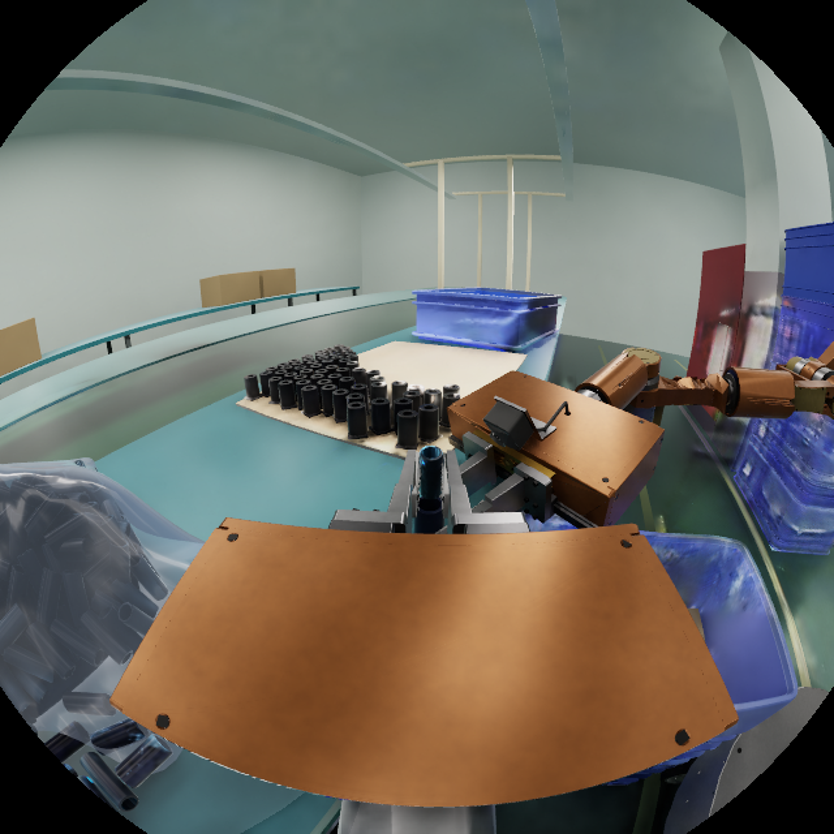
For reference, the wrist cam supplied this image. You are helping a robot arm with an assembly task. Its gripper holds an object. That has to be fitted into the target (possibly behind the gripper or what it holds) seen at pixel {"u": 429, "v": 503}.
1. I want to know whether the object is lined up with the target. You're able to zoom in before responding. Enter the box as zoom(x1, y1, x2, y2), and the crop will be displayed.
zoom(350, 400, 490, 540)
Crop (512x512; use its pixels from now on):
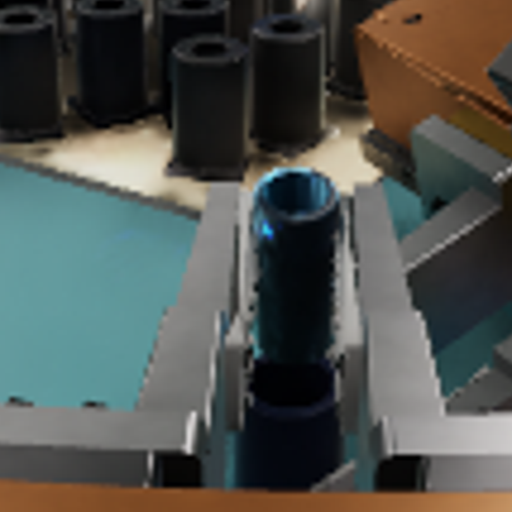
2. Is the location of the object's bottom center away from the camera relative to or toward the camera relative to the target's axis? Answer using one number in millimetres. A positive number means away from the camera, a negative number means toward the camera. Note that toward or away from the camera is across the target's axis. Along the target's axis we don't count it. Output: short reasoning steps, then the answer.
Bottom at (295, 338), target at (290, 381)
Gap along the axis ≈ 8.8 mm
Pushed straight in, it lands at (293, 380)
Its miss has a component of 0.2 px away from the camera
Scale that way ≈ 3.77 px/mm
Offset = 0.2 / 3.77 = 0.1 mm
So: +0.1
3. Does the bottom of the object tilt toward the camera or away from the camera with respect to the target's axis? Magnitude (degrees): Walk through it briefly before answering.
Bottom at (295, 338)
30 mm back along its center line: (296, 197)
If it were straight, that would be at (299, 175)
The difference has a component of 19.5 px toward the camera
At about 3.39 px/mm, that's 19.5 / 3.39 = 5.8 mm
Its rear end leans asin(5.8 / 30) = 11° that way, so its bottom points away from the camera
So: 11° away
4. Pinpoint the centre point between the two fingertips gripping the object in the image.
(296, 230)
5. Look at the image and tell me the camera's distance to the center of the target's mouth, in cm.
20.7 cm
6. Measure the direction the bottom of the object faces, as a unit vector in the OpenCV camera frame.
[0.02, 0.82, 0.57]
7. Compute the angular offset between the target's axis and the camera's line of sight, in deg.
51
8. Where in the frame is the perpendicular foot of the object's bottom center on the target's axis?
(292, 338)
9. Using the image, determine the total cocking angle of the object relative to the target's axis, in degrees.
11
